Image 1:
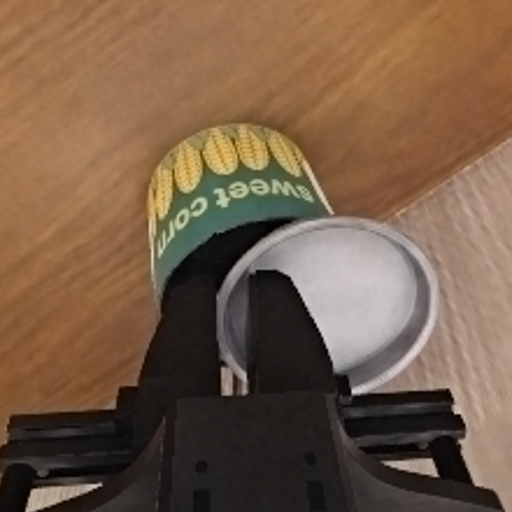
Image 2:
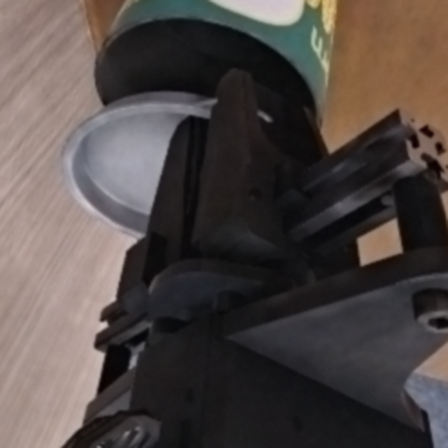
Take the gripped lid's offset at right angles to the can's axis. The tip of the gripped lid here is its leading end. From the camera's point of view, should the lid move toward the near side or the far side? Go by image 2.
Toward the near side.

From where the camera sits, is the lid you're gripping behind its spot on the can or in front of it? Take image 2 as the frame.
Behind

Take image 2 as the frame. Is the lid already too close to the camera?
No

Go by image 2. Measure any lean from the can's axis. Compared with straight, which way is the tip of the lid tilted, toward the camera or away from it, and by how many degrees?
Away from the camera, 4.7°

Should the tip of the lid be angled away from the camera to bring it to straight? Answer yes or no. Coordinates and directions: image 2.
no

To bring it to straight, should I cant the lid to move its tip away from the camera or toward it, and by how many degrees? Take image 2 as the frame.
Tip toward the camera, 4.7°

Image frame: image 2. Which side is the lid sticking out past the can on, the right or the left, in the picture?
left

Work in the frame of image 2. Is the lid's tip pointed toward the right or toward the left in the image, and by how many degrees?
Toward the left, 8.9°
